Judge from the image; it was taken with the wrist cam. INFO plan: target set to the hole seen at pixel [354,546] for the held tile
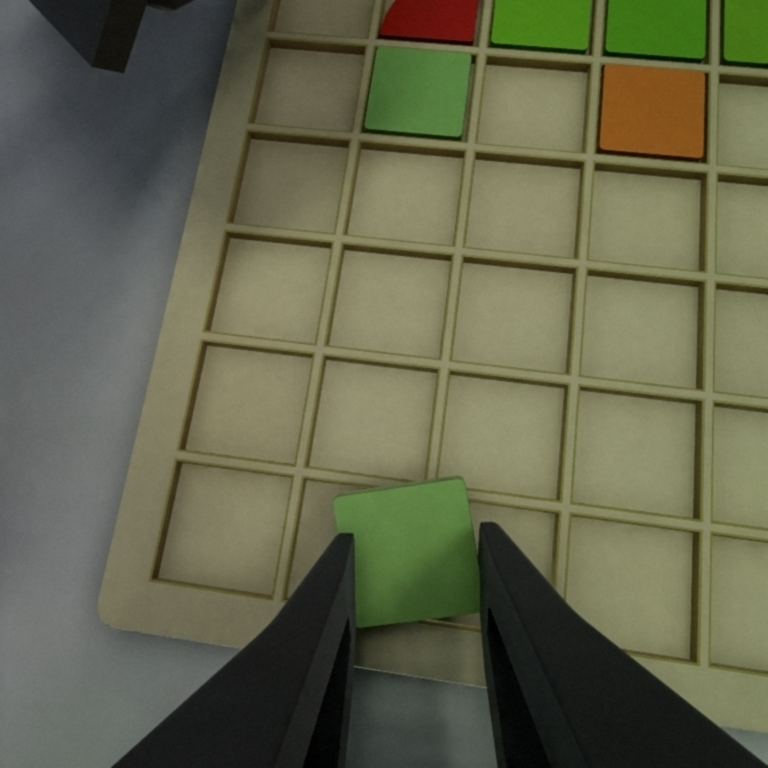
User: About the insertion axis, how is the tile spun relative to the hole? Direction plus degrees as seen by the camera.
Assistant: CCW 16°

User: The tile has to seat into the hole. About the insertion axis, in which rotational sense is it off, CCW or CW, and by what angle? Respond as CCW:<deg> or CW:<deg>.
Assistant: CCW:16

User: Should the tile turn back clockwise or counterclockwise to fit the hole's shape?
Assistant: clockwise

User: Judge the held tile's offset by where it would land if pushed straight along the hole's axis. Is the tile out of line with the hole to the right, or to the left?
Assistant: right

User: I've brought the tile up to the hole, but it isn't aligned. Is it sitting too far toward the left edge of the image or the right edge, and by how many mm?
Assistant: The right edge, 12.0 mm

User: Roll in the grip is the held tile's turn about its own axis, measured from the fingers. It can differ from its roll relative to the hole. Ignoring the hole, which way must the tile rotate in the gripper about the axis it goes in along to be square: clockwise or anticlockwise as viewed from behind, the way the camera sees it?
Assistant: clockwise

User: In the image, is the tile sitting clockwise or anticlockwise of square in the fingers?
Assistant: anticlockwise

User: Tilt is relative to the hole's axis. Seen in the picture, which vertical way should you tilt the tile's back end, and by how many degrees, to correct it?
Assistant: Up, 15°

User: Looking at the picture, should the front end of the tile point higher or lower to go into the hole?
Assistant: lower
